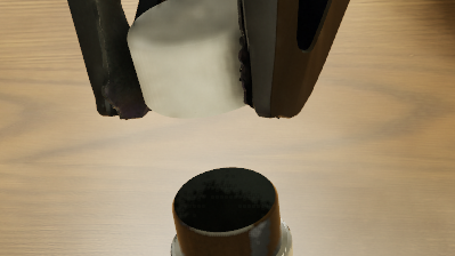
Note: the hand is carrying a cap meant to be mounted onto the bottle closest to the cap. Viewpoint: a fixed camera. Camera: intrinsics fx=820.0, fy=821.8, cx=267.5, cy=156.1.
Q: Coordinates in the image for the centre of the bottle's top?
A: [224, 198]

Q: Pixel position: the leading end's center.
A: [213, 81]

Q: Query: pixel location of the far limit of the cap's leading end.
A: [209, 52]

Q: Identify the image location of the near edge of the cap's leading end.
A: [218, 115]

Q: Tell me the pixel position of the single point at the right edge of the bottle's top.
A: [278, 190]

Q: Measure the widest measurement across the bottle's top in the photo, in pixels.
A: 108

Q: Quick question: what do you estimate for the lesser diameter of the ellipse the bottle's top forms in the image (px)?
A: 67

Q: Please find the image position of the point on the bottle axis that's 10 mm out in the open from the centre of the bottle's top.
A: [219, 163]

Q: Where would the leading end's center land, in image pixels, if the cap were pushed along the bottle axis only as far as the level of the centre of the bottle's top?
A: [229, 192]

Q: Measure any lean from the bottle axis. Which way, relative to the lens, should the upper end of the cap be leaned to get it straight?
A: Toward the lens

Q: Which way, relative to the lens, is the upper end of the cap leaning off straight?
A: Away from the lens

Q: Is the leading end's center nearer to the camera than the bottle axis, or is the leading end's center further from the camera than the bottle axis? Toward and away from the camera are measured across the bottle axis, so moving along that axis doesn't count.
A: further

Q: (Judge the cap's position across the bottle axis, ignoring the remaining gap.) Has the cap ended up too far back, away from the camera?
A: Yes
